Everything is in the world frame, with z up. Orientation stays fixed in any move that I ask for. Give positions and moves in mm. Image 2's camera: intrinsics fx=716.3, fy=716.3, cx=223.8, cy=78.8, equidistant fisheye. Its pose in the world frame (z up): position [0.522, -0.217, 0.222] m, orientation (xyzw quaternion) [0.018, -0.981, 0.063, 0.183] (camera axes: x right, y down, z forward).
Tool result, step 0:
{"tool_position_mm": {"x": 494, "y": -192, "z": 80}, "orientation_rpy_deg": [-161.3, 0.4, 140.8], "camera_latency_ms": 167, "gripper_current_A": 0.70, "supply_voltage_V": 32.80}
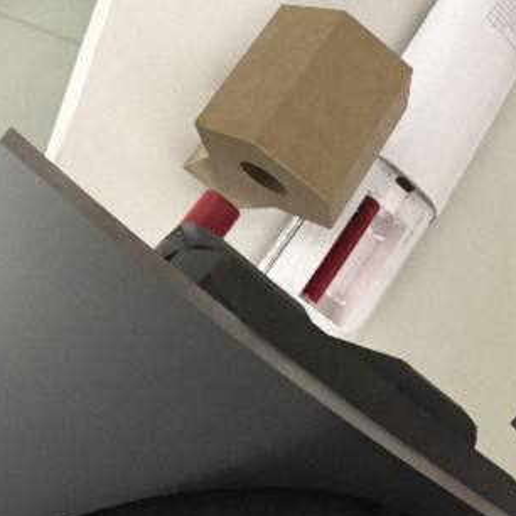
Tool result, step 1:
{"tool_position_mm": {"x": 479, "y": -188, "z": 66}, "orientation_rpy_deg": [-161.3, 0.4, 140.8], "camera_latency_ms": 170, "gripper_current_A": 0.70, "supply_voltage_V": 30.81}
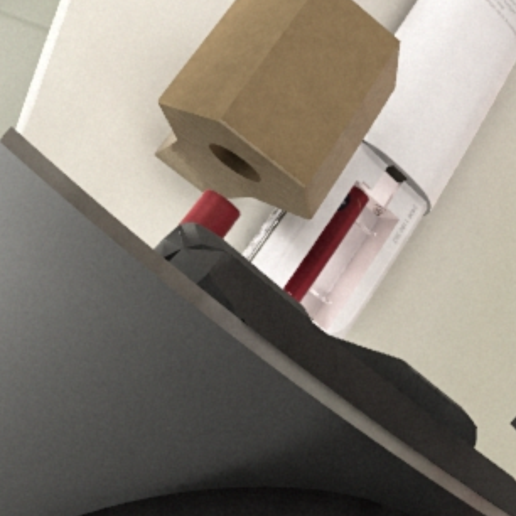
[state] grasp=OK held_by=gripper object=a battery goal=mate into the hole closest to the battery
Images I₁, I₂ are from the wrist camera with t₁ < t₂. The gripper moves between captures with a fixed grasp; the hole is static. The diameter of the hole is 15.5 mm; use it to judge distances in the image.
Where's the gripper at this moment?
{"x": 479, "y": -188, "z": 66}
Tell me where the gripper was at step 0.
{"x": 494, "y": -192, "z": 80}
